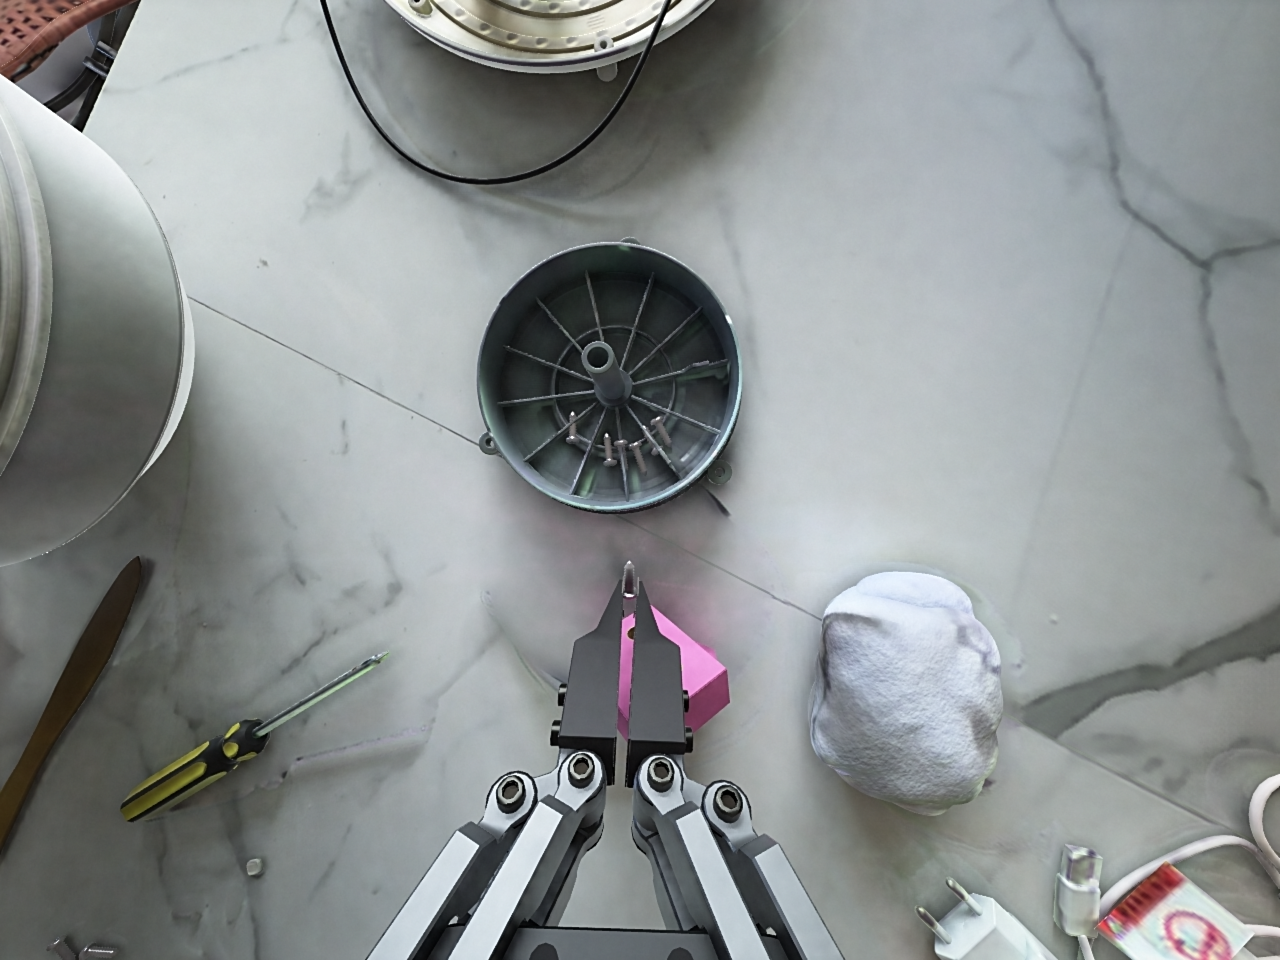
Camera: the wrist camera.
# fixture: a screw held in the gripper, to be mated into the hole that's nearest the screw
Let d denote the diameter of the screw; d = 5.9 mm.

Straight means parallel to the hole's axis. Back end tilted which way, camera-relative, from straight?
Toward the camera.
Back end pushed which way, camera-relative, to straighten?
Away from the camera.
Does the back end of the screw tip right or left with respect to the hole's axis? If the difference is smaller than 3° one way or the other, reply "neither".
right
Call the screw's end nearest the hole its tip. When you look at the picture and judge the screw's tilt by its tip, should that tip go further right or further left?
The tip should go further right.
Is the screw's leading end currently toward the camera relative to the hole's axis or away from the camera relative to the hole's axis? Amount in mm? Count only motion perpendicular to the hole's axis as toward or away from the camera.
toward, 3.5 mm
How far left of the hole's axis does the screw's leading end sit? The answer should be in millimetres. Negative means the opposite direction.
-0.3
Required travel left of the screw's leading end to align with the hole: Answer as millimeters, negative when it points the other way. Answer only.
0.3
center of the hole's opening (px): [636, 632]
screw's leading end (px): [629, 596]
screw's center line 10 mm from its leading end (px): [629, 573]
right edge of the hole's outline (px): [644, 630]
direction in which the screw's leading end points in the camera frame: [-0.01, 0.90, 0.44]
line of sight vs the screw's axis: 49°
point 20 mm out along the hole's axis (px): [627, 591]
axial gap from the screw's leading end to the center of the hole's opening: 20.8 mm
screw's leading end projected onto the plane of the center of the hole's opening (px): [638, 639]
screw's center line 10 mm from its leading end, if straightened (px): [624, 573]
